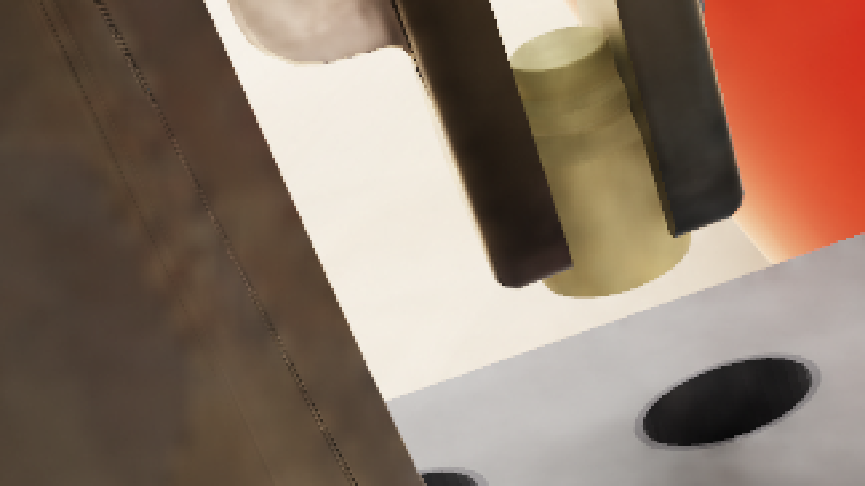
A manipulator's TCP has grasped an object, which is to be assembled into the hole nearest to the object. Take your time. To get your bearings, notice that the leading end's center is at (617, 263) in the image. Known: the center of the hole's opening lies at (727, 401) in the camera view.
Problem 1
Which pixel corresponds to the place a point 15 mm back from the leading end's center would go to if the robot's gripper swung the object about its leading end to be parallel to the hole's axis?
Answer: (564, 111)

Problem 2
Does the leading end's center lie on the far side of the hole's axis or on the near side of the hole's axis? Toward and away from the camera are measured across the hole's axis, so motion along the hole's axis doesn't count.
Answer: Far side

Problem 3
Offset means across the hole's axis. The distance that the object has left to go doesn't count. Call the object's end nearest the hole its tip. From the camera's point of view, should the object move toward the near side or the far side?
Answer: Toward the near side.

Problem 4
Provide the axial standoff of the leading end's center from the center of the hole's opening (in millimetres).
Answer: 12.5

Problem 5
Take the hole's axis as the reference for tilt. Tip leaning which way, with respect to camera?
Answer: Away from the camera.

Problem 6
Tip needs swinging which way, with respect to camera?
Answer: Toward the camera.

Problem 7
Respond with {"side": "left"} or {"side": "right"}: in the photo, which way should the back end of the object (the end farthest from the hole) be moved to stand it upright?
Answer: {"side": "left"}

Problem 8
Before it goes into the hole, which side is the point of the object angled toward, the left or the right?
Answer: It's angled toward the left.

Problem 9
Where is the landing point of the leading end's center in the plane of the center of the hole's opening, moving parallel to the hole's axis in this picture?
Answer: (659, 383)

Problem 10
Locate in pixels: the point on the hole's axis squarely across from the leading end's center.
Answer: (685, 278)

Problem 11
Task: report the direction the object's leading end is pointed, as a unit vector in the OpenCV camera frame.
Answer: [0.25, 0.80, 0.54]

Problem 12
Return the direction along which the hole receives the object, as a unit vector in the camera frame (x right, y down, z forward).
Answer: [0.32, 0.84, 0.43]

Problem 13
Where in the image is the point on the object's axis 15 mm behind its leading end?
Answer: (576, 117)
